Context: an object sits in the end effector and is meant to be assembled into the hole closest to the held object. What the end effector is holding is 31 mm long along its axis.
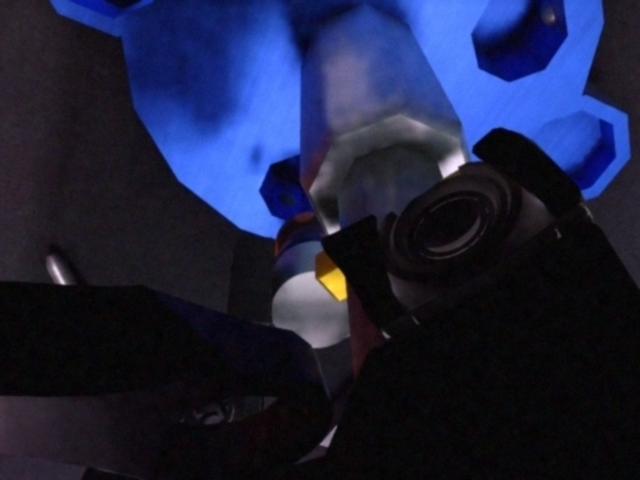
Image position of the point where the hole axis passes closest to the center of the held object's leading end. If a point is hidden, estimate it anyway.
[300, 203]
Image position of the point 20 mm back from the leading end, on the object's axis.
[314, 283]
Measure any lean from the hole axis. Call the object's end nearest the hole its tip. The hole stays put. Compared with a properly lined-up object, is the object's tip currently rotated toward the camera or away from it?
The tip is rotated 10.4° away from the camera.
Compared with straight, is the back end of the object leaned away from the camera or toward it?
Toward the camera
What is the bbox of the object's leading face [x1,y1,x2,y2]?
[275, 208, 348, 275]
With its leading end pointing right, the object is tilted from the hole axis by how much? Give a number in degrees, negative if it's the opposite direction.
-0.9
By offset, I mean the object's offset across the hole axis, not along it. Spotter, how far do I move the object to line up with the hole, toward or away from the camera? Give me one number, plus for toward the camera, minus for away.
+11.5 mm
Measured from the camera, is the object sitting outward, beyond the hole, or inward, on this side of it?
Outward
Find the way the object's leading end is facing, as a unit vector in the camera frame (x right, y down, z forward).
[-0.04, -0.43, 0.90]
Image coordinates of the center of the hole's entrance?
[300, 190]
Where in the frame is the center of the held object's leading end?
[311, 242]
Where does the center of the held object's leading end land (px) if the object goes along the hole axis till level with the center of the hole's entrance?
[311, 230]
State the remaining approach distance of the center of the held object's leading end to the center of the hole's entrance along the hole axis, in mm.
5.5 mm
